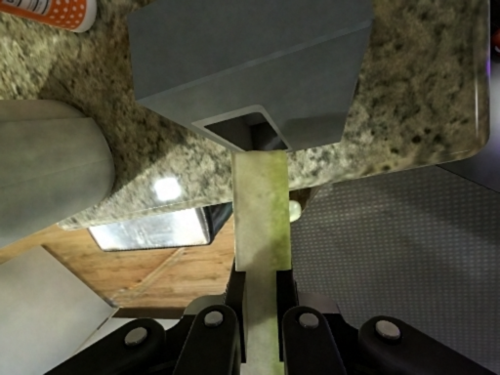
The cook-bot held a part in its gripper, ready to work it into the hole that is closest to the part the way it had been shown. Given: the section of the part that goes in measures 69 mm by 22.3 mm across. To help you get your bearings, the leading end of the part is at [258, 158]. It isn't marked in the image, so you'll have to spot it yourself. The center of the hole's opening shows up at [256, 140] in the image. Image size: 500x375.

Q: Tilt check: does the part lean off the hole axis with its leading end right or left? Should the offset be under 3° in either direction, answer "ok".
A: right
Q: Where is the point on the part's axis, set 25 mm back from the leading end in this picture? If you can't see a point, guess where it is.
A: [260, 205]
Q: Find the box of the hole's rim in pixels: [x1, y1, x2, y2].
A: [202, 110, 288, 156]
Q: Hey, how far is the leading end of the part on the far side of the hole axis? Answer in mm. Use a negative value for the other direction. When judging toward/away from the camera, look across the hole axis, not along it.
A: -1.7
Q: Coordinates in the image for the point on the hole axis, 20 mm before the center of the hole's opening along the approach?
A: [261, 176]
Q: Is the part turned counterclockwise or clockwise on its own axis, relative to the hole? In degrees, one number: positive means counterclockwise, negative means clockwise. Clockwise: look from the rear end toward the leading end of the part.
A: -16
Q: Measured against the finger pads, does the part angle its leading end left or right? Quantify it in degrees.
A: 0°
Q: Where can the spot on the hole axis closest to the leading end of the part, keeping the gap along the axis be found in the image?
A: [258, 159]
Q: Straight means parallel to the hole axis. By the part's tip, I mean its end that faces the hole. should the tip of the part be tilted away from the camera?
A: yes
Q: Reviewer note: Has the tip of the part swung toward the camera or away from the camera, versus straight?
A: The tip has swung 5° toward the camera.
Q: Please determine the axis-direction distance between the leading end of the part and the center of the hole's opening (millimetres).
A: 10.6
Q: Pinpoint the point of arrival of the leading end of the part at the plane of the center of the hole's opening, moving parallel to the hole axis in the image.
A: [255, 139]
